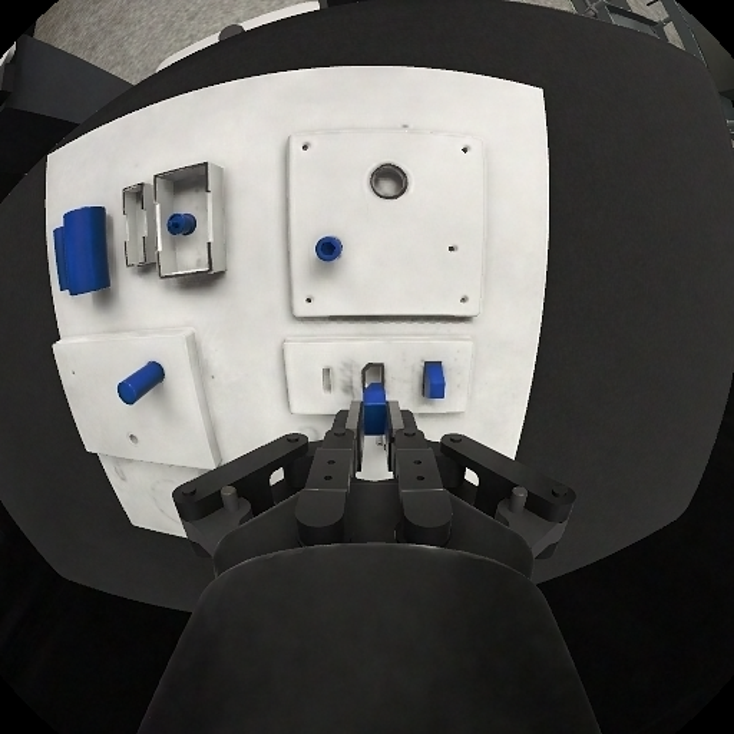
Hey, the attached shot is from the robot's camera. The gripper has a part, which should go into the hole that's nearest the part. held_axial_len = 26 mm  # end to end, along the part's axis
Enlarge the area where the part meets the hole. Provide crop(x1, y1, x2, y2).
crop(290, 340, 440, 490)
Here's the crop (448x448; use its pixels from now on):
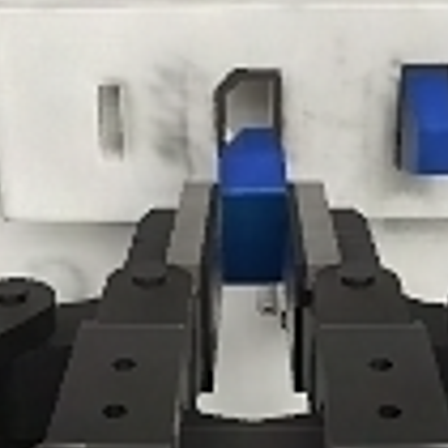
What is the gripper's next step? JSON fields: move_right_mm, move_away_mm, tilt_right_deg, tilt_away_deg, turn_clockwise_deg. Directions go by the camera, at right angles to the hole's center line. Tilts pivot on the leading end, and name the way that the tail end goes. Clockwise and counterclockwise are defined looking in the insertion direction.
{"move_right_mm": 0.1, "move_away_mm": -5.4, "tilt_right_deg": -1, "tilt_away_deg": -5, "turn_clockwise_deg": 0}
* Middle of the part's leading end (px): [249, 166]
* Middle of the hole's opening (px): [248, 121]
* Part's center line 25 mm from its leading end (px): [253, 238]
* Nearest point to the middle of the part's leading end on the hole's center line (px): [249, 141]
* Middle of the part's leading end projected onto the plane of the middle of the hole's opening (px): [249, 145]
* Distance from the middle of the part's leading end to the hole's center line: 5.4 mm
